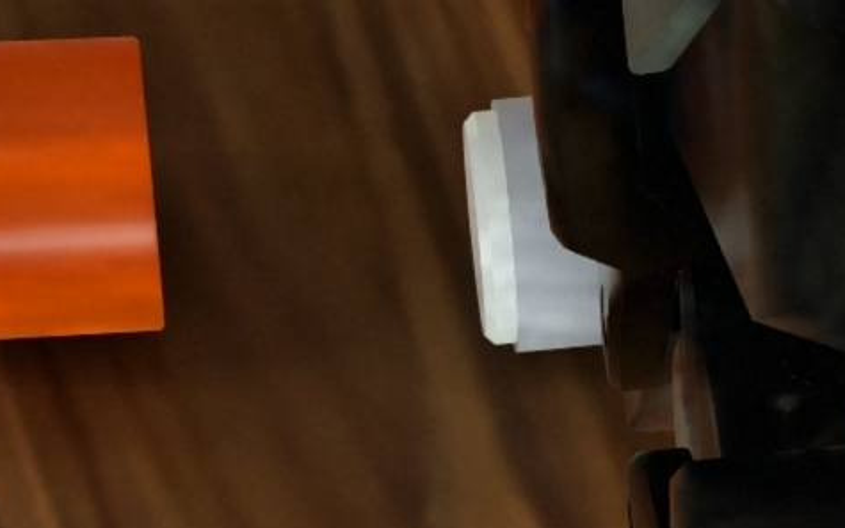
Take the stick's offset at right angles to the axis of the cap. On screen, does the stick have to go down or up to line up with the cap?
Up
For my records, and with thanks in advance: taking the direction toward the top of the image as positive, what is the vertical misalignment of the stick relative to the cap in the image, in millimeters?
-6.0 mm
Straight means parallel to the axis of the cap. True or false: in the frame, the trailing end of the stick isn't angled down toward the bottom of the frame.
True
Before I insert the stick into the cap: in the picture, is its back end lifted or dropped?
Lifted
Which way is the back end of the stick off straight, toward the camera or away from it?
Toward the camera, by 8°.
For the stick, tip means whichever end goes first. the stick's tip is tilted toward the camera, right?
no
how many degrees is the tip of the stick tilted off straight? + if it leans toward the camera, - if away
-8°
